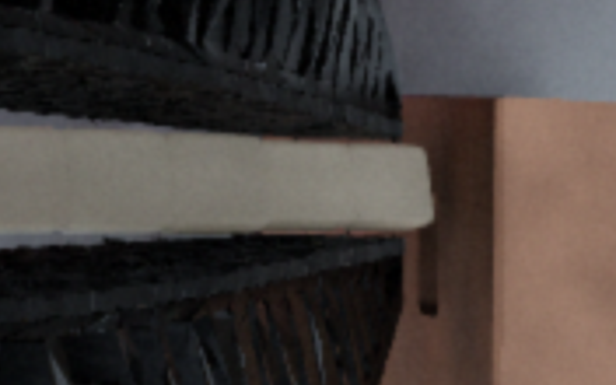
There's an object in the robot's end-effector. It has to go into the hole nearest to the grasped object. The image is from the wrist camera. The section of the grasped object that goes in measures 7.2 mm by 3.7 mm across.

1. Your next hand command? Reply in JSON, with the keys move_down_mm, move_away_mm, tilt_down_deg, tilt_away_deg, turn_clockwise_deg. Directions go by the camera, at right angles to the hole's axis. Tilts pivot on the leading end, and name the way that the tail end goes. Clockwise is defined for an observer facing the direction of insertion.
{"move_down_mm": 5.3, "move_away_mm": 2.8, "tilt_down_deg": -1, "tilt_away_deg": 18, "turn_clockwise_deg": 14}
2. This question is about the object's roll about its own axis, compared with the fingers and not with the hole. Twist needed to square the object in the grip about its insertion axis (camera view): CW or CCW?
CW
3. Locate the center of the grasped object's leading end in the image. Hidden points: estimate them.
(421, 188)
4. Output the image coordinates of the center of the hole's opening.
(428, 254)
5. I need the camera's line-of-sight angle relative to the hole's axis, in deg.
76
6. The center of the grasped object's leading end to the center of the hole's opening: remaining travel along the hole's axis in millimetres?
1.3 mm
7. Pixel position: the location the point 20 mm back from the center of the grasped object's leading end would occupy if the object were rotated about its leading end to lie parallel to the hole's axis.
(153, 179)
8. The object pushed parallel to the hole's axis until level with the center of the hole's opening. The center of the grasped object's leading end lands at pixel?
(436, 189)
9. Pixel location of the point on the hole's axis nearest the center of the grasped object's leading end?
(412, 253)
